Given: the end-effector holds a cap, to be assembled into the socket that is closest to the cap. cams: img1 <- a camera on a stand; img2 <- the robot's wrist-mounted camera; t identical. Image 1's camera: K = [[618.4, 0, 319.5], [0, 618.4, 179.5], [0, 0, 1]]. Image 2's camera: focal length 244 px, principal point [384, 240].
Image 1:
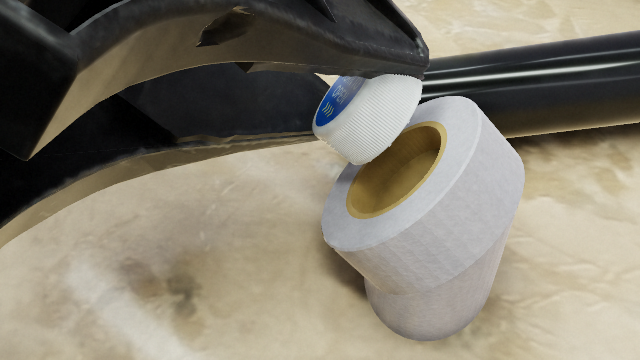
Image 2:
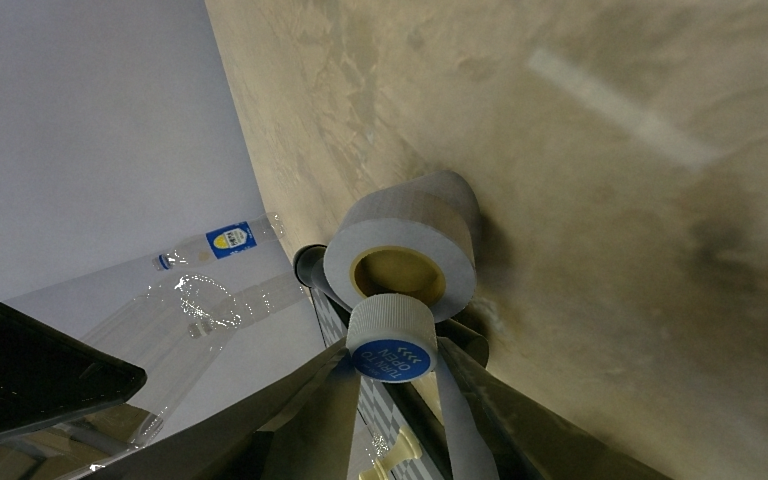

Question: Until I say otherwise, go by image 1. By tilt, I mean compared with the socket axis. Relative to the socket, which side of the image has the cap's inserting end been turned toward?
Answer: Right
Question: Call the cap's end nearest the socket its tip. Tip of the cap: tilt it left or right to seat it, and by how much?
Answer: Left by 8°
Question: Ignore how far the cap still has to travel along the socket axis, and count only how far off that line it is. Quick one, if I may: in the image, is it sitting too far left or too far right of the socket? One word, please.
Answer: right
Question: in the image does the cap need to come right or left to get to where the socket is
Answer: left
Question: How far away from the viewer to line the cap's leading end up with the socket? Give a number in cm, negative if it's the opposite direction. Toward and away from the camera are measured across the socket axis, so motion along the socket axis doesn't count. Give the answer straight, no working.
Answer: -0.92
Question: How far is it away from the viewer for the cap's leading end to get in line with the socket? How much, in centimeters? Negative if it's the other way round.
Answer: -0.92
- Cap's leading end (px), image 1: [385, 121]
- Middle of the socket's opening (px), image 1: [394, 168]
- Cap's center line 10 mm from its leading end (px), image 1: [358, 100]
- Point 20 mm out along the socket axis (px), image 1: [346, 119]
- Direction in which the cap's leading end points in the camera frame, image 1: [0.78, 0.54, 0.32]
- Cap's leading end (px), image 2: [391, 320]
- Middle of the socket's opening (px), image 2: [396, 282]
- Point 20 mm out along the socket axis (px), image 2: [386, 333]
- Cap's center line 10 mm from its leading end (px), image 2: [391, 346]
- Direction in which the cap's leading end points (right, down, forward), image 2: [0.05, -0.58, 0.81]
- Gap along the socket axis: 0.82 cm
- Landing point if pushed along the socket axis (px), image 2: [395, 302]
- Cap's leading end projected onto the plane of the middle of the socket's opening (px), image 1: [403, 140]
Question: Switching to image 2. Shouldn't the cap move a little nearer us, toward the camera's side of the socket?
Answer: Yes
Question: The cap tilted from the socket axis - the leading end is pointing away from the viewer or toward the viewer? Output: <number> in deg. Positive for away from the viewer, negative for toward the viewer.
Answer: 4
